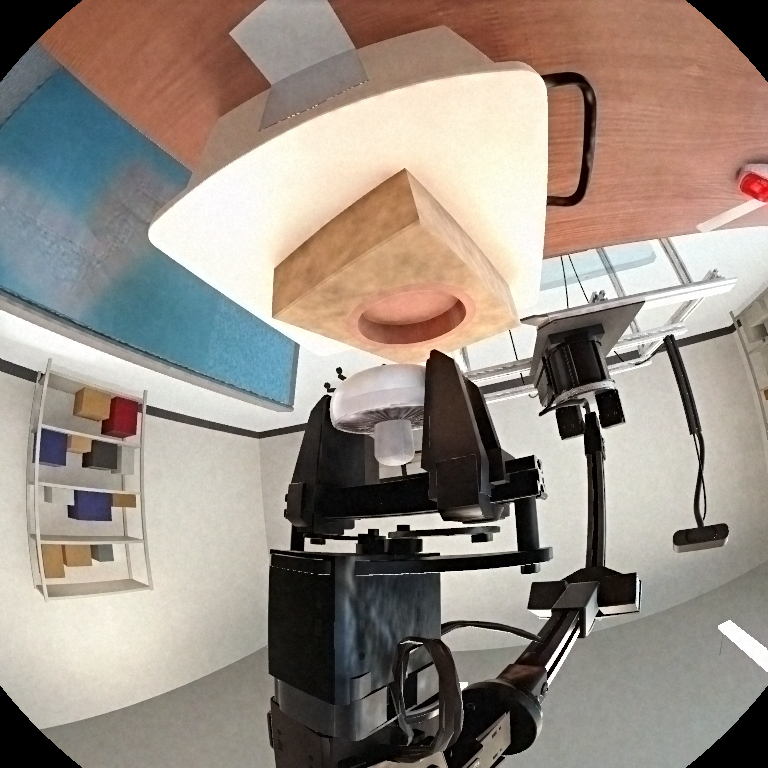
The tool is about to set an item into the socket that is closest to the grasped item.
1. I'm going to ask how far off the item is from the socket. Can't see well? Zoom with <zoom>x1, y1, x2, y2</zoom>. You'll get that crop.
<zoom>220, 260, 520, 560</zoom>
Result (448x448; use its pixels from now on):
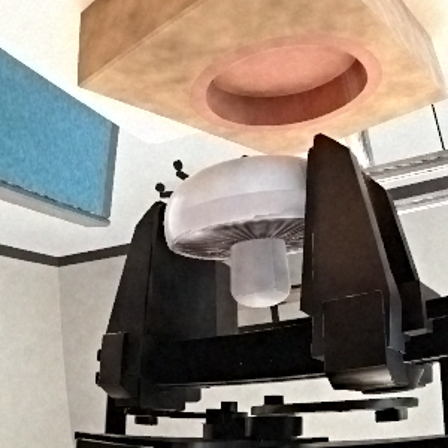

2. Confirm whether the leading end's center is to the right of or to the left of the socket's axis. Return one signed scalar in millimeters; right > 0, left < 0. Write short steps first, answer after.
Leading end at (253, 177), socket at (287, 91)
Gap along the axis ≈ 27.6 mm
Pushed straight in, it lands at (241, 83)
Its miss has a component of 44.9 px left
Scale that way ≈ 3.51 px/mm
Offset = 44.9 / 3.51 = 12.8 mm
Answer: -12.8

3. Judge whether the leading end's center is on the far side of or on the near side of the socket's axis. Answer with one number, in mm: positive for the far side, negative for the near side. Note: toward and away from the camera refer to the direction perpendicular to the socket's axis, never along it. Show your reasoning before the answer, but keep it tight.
Leading end at (253, 177), socket at (287, 91)
Gap along the axis ≈ 27.6 mm
Pushed straight in, it lands at (241, 83)
Its miss has a component of 14.1 px to the near side
Scale that way ≈ 1.68 px/mm
Offset = 14.1 / 1.68 = 8.4 mm
Answer: -8.4

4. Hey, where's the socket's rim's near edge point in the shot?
(284, 46)

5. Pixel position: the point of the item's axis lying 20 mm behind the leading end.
(263, 253)

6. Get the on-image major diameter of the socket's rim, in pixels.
163 px

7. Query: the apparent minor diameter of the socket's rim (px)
78 px

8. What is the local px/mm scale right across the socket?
3.4
